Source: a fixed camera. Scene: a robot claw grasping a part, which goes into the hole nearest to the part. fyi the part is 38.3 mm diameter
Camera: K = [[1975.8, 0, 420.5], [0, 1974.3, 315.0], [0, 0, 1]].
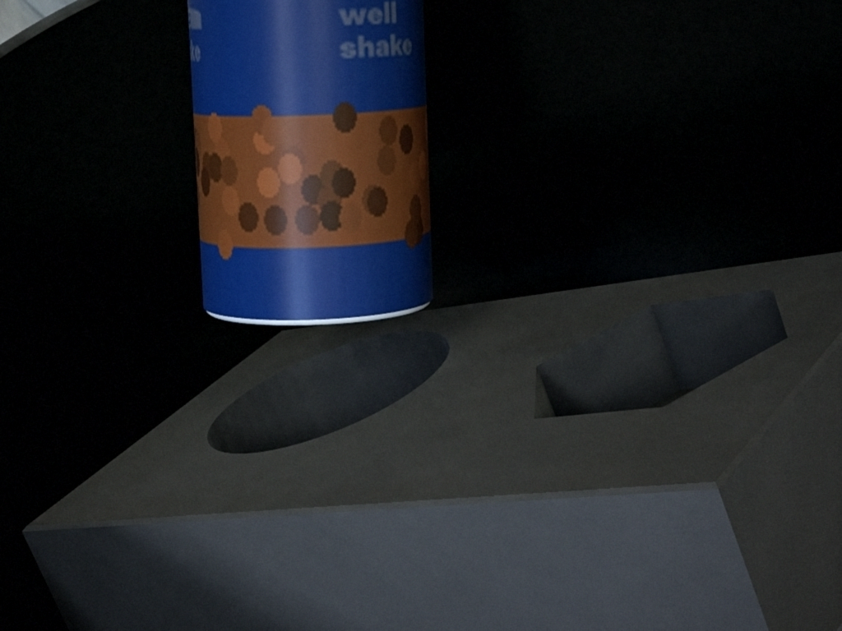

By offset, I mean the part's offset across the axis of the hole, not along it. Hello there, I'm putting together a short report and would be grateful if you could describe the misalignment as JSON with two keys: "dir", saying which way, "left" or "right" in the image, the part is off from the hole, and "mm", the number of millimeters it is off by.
{"dir": "right", "mm": 4}
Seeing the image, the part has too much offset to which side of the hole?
The right
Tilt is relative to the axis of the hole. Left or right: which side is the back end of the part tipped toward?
Right
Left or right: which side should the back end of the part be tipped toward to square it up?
Left
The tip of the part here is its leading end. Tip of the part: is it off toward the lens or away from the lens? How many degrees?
Toward the lens, 5°
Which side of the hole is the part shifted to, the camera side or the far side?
The camera side, 2 mm.
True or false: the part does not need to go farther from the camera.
False
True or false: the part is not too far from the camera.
True
